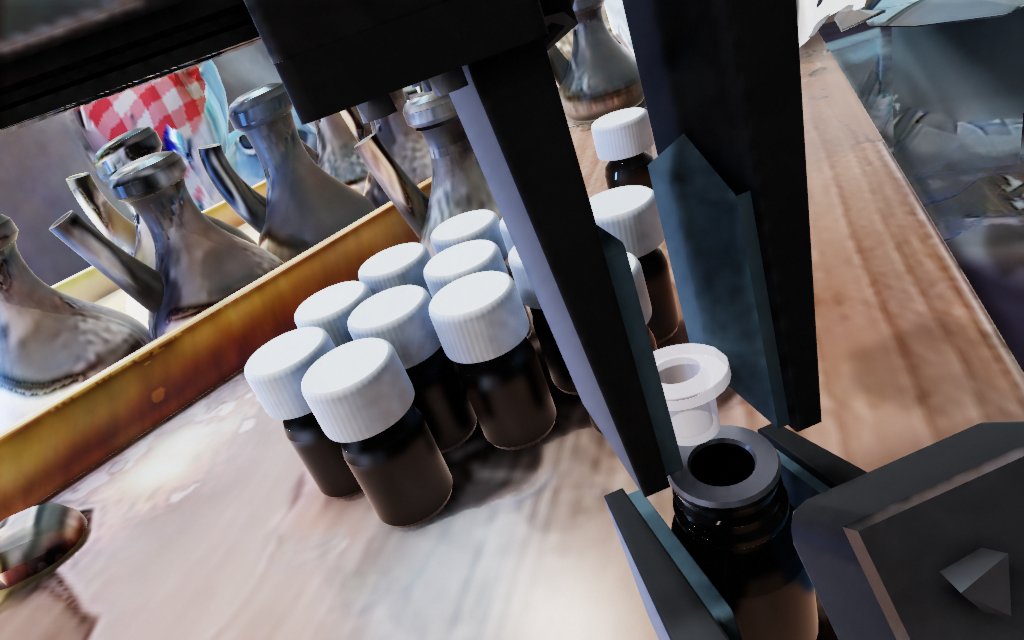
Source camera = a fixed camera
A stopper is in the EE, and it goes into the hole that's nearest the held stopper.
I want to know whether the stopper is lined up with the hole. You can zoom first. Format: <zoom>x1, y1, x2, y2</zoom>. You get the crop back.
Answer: <zoom>590, 300, 810, 520</zoom>
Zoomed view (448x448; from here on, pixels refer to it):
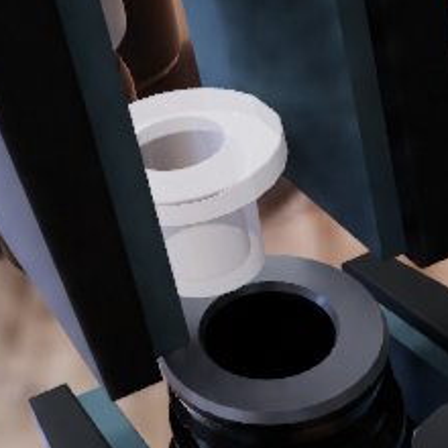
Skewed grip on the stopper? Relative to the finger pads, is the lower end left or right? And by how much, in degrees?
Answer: 0°
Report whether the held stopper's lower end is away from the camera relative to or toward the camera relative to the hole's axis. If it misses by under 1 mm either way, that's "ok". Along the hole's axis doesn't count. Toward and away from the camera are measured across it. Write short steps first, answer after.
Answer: Lower end at [206, 260], hole at [267, 328]
Gap along the axis ≈ 5.3 mm
Pushed straight in, it lands at [216, 306]
Its miss has a component of 30.1 px away from the camera
Scale that way ≈ 8.27 px/mm
Offset = 30.1 / 8.27 = 3.6 mm
Final answer: Away
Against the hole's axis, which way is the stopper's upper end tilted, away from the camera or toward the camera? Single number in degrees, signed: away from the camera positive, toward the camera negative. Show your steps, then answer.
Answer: Lower end at [206, 260]
10 mm back along its center line: [182, 165]
If it were straight, that would be at [186, 170]
The difference has a component of 5.6 px away from the camera
At about 7.41 px/mm, that's 5.6 / 7.41 = 0.8 mm
Its upper end leans asin(0.8 / 10) = 5° that way, so its lower end points toward the camera
Final answer: 5
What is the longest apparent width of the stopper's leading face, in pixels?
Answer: 120
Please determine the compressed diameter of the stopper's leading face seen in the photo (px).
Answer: 72
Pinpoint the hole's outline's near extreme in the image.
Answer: [278, 376]
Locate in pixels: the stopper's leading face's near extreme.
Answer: [212, 298]
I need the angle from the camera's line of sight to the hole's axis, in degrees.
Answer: 45
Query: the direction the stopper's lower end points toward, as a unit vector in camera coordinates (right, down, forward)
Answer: [0.31, 0.86, 0.40]
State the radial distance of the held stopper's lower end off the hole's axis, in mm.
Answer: 5.3
